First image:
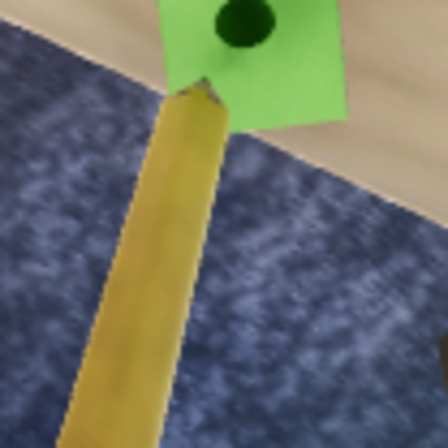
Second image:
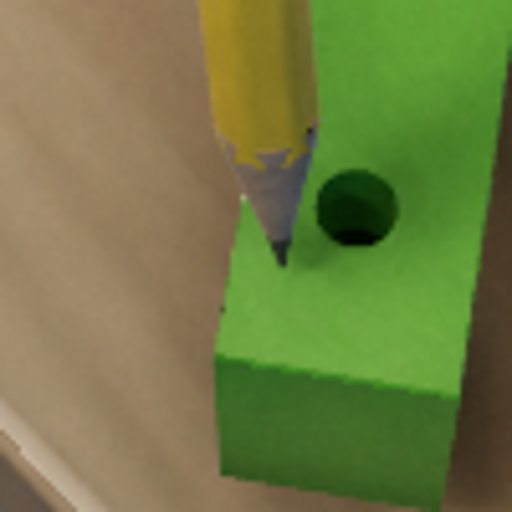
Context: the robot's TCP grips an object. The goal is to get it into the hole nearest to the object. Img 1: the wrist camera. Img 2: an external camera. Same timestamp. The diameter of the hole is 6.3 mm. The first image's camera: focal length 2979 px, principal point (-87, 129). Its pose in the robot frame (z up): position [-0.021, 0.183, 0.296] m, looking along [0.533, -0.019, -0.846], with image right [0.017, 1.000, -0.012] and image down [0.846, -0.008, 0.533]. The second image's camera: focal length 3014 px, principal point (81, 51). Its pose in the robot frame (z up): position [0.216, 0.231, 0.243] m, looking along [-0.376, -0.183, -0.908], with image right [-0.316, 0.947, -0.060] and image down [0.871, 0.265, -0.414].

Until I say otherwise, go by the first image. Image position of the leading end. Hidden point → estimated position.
(205, 79)
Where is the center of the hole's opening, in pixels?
(244, 22)
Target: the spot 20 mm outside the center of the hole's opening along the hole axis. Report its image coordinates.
(261, 125)
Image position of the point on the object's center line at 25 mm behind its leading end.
(186, 150)
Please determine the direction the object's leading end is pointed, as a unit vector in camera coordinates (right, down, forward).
[0.16, -0.29, 0.94]
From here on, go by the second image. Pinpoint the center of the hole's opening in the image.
(356, 208)
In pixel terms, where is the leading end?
(282, 265)
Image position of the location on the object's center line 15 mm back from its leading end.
(268, 135)
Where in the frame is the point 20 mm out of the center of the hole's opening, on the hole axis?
(363, 102)
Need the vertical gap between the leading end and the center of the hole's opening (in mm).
1 mm
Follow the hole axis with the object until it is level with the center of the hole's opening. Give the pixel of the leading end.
(282, 269)
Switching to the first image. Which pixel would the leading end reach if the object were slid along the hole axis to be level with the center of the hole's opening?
(204, 75)
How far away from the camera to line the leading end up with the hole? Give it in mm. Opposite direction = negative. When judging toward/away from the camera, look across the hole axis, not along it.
-6
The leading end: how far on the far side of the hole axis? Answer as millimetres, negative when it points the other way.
6
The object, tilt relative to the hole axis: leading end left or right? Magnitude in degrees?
Right, 6°
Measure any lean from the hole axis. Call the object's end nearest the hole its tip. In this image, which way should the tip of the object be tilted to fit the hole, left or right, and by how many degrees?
Left, 6 degrees
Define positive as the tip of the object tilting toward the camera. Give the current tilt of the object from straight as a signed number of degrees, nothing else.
-17
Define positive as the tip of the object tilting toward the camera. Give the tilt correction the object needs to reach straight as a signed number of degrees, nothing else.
17
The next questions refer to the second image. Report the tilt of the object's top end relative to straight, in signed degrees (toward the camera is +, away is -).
-17°
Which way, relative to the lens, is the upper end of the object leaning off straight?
Away from the lens
